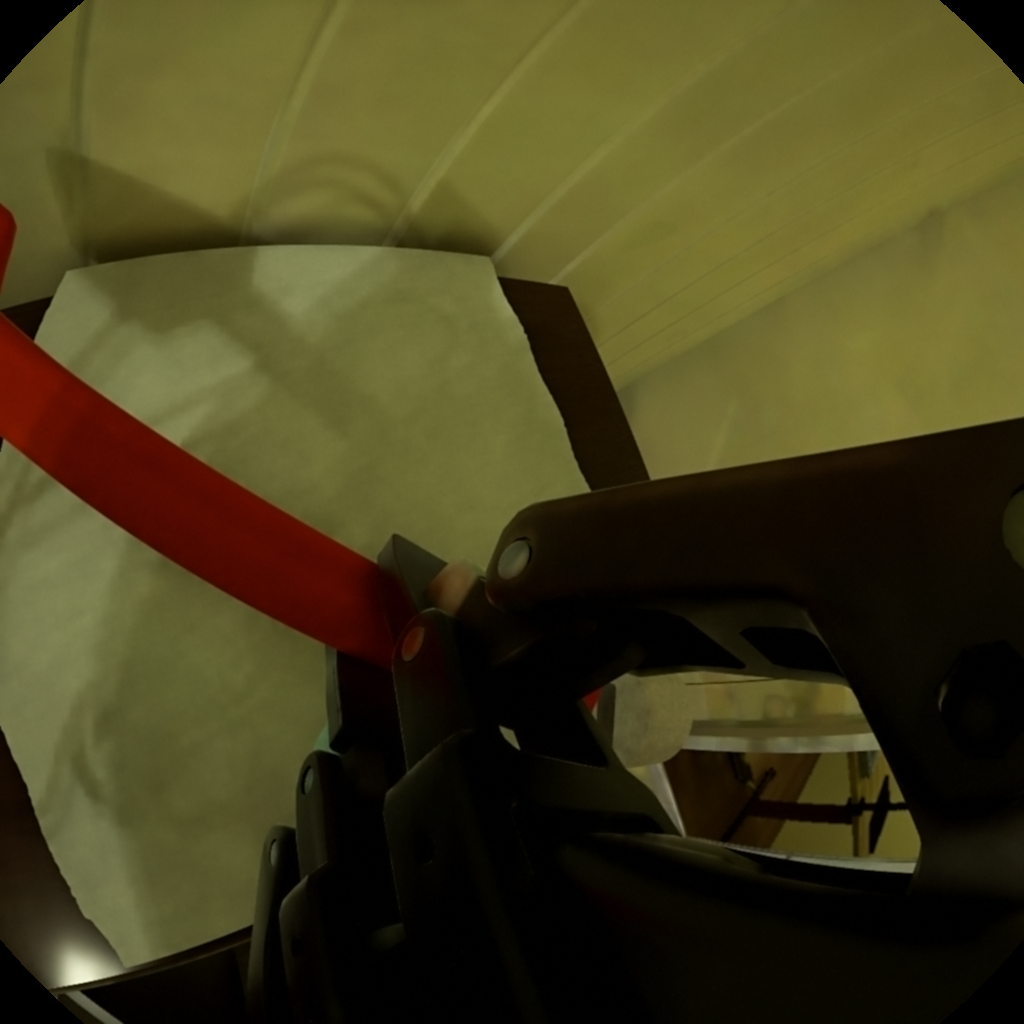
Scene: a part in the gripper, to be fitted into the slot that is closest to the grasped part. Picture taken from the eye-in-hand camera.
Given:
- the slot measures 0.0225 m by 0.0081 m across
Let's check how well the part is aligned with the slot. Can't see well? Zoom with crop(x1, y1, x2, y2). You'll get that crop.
crop(520, 640, 680, 800)
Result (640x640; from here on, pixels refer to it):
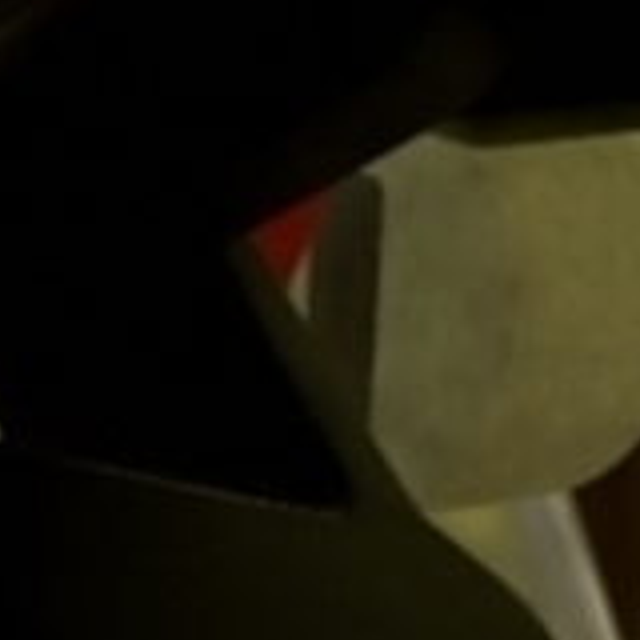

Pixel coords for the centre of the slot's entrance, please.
[341, 304]

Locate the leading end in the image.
[276, 263]

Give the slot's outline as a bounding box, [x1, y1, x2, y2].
[298, 172, 385, 440]

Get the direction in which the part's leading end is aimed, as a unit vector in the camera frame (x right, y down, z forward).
[0.71, 0.49, 0.51]

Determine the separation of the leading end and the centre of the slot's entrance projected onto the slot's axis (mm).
13.8 mm

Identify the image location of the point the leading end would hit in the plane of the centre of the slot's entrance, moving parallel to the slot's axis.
[397, 263]

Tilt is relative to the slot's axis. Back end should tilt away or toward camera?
away

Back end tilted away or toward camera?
toward

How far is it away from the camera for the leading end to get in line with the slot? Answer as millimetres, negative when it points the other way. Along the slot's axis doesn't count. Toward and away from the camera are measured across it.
6.0

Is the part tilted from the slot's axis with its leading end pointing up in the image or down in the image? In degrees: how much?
down, 12 degrees

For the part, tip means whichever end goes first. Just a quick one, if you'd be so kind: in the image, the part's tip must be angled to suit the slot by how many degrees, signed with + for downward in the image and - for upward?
-12°

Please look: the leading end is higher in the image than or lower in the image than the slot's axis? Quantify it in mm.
higher, 3.4 mm

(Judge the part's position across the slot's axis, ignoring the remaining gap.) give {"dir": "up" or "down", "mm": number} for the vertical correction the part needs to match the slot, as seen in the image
{"dir": "down", "mm": 3.4}

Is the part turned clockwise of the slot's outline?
Yes.

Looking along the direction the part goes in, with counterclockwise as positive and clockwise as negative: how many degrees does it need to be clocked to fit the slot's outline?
14°
